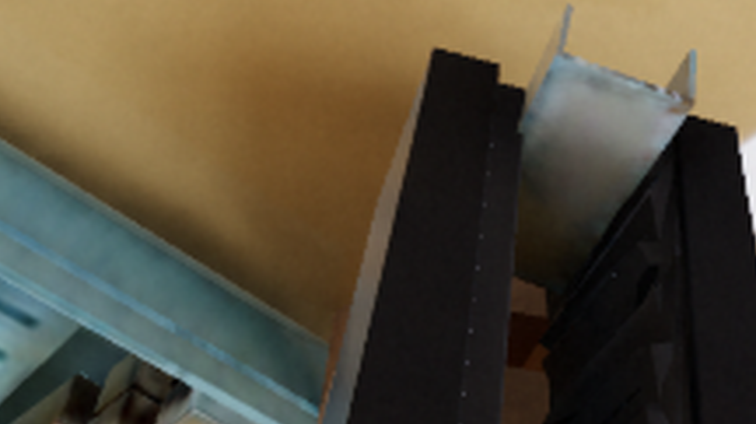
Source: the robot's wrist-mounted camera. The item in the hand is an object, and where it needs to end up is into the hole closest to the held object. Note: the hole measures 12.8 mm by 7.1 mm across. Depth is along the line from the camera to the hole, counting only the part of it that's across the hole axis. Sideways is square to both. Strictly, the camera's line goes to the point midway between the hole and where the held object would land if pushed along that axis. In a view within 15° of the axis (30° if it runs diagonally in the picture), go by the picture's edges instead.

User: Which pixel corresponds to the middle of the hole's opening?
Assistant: (506, 337)
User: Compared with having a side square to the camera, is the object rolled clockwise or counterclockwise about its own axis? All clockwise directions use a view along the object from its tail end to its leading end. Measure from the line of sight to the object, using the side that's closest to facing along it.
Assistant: Counterclockwise
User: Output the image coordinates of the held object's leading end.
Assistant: (513, 250)
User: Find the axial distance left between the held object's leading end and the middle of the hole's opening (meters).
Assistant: 0.0187 m
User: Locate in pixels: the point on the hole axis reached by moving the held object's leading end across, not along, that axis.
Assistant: (553, 261)
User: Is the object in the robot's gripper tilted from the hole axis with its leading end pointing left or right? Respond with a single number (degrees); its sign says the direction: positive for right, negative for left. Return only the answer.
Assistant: -1
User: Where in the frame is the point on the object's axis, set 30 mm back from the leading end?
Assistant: (615, 75)
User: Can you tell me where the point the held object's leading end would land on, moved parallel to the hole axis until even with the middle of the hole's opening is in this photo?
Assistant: (470, 328)
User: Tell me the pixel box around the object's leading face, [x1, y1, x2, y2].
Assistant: [454, 207, 569, 294]
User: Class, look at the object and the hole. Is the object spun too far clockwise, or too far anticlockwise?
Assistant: clockwise
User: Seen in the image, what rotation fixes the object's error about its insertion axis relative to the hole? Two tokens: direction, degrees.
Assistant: anticlockwise 10
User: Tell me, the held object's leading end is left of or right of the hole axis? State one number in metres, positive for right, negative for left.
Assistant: -0.0043
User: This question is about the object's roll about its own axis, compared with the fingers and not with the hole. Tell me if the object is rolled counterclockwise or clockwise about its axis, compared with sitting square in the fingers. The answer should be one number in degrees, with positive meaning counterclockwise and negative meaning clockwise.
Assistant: -7
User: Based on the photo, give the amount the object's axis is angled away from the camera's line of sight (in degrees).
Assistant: 34°
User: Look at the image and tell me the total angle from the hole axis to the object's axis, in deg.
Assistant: 1°
